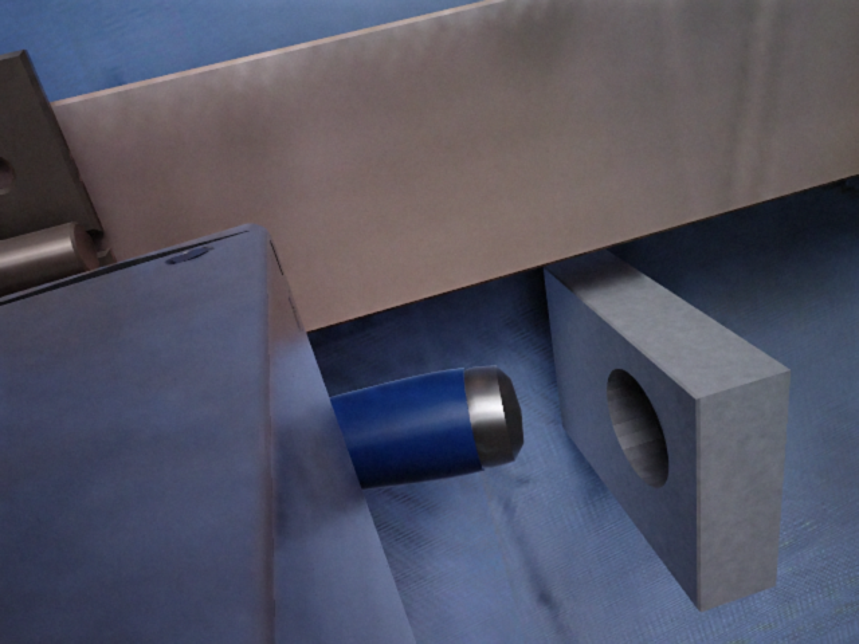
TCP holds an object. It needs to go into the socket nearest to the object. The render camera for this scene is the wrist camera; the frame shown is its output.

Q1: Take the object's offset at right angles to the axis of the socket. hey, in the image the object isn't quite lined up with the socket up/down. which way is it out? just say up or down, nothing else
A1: up

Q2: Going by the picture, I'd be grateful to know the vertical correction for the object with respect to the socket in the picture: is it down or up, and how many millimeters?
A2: Down, 12.4 mm

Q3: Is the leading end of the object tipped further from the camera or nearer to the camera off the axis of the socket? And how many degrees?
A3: nearer, 13°

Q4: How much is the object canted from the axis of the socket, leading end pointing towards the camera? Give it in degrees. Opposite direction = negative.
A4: 13

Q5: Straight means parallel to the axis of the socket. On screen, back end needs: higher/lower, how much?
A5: Lower, 6°
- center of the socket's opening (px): (635, 427)
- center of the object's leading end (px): (521, 409)
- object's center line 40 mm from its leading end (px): (368, 438)
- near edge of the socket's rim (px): (659, 422)
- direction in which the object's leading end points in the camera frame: [0.97, -0.20, -0.12]
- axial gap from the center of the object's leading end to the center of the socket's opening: 27.6 mm
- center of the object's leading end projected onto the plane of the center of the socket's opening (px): (622, 379)
